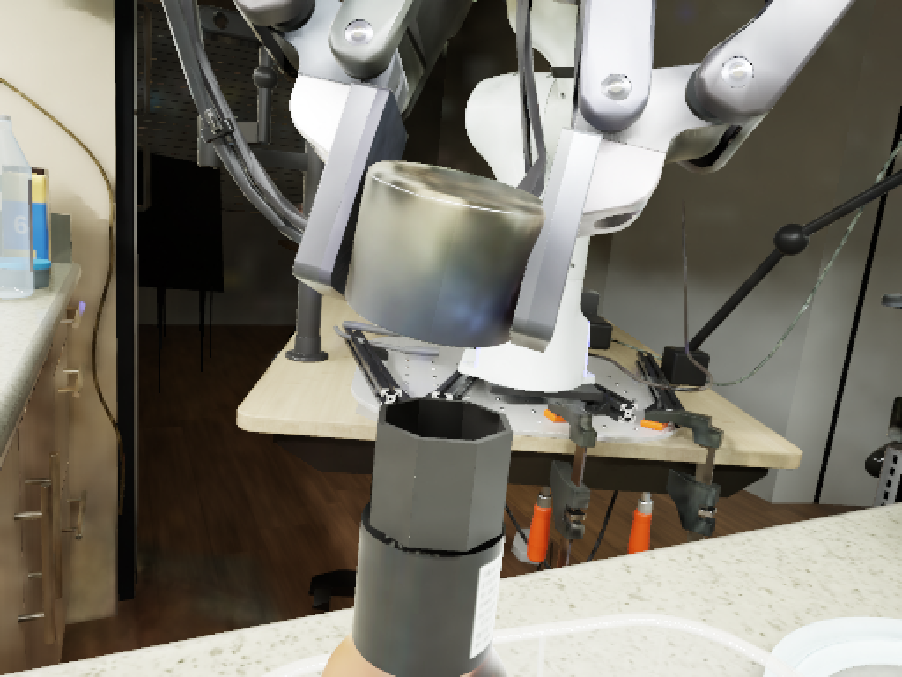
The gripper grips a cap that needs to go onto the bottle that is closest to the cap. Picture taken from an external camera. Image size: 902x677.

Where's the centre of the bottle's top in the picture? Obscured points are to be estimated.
(444, 418)

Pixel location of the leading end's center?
(432, 311)

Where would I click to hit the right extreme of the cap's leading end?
(517, 329)

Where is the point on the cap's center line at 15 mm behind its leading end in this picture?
(448, 236)

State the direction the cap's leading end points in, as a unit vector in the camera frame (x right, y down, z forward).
[-0.21, 0.90, 0.38]

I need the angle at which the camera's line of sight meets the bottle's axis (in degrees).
71.5

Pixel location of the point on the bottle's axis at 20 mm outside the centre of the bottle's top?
(453, 320)

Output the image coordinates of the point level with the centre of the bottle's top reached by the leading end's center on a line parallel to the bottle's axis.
(422, 417)

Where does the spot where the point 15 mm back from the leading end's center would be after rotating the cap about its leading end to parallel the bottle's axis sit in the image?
(439, 232)

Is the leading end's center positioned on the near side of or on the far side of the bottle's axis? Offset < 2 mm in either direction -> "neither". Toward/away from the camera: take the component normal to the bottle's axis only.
neither

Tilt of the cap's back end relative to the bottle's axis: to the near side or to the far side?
near side

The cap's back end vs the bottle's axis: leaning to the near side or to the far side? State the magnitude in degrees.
11.1° to the near side

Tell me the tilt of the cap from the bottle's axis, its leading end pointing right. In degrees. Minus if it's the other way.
-6.6

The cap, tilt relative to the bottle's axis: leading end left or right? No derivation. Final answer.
left
